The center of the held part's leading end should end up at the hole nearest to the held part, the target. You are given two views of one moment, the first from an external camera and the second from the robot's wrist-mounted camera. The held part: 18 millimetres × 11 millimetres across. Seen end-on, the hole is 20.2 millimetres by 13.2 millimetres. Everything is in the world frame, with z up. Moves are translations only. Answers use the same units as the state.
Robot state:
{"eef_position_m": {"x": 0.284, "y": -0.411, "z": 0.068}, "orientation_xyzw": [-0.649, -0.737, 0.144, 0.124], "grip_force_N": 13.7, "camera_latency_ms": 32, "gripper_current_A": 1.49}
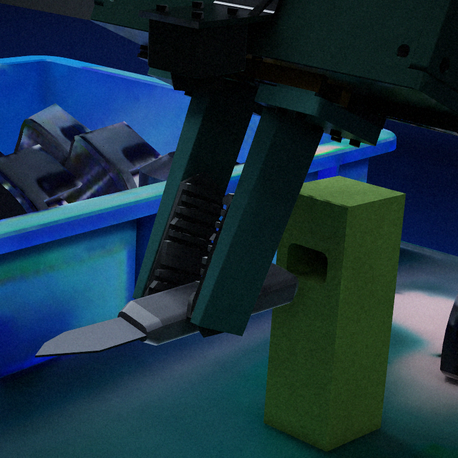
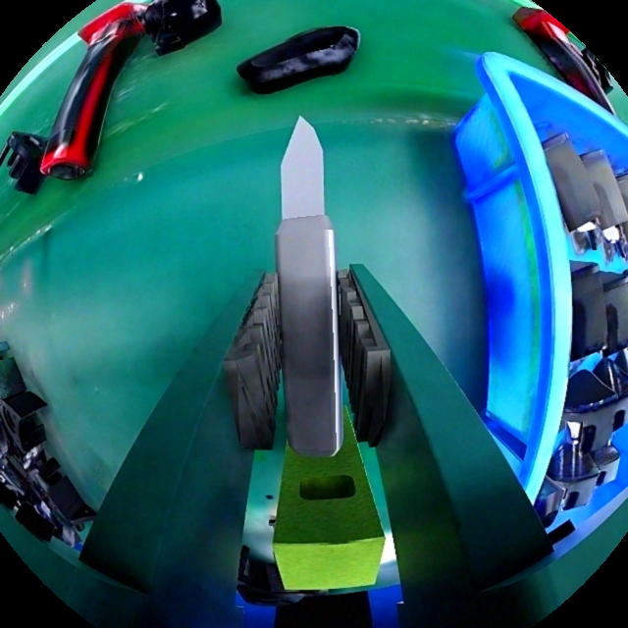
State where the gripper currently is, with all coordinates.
{"x": 0.284, "y": -0.411, "z": 0.068}
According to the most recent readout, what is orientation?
[-0.649, -0.737, 0.144, 0.124]
